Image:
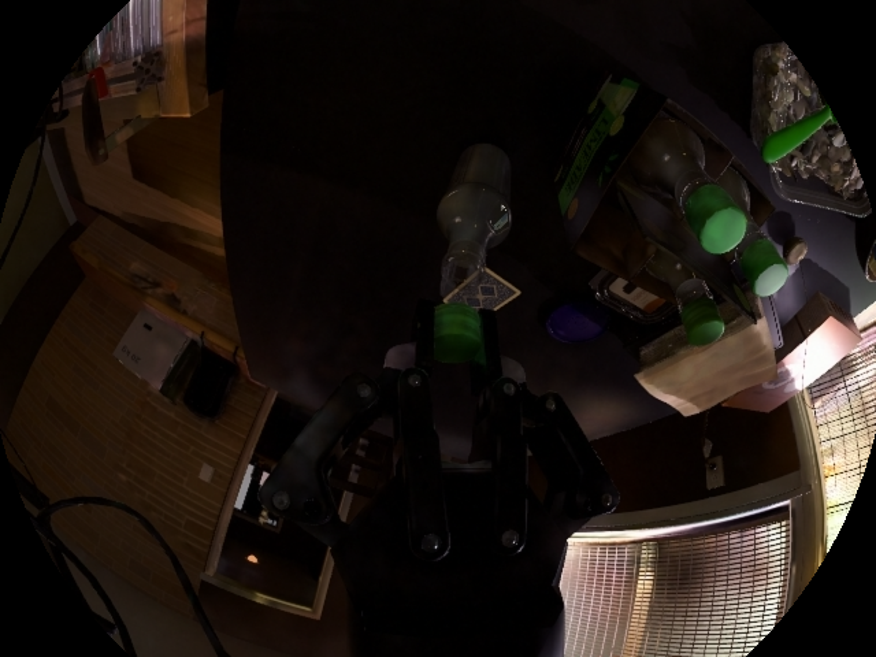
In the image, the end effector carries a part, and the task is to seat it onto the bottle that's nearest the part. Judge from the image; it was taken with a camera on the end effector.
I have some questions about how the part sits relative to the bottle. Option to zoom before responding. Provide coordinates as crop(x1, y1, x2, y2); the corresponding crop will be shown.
crop(410, 230, 550, 370)
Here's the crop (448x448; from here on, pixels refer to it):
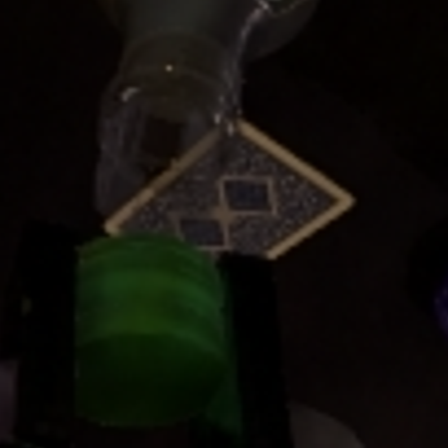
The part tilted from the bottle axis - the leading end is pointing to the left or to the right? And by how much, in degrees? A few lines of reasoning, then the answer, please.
Leading end at (136, 286)
10 mm back along its center line: (138, 341)
If it were straight, that would be at (124, 341)
The difference has a component of 13.9 px to the right
At about 6.97 px/mm, that's 13.9 / 6.97 = 2.0 mm
Its tail end leans asin(2.0 / 10) = 12° that way, so its leading end points to the left
So: 12° left
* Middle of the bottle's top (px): (153, 201)
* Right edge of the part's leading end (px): (218, 291)
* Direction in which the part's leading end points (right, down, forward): [0.00, -0.80, 0.60]
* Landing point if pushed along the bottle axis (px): (154, 202)
